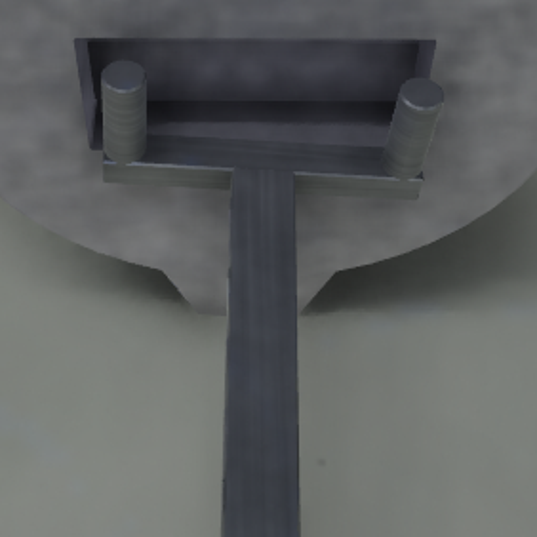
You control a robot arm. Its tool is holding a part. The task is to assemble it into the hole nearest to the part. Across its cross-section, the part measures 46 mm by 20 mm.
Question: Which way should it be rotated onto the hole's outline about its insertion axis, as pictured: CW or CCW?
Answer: CCW

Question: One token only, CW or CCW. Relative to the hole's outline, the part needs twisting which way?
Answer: CCW

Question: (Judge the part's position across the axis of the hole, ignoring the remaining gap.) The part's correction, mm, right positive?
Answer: -2 mm

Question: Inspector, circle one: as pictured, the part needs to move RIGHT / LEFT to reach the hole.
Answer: Left

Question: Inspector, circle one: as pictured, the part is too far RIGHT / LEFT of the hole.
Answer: Right
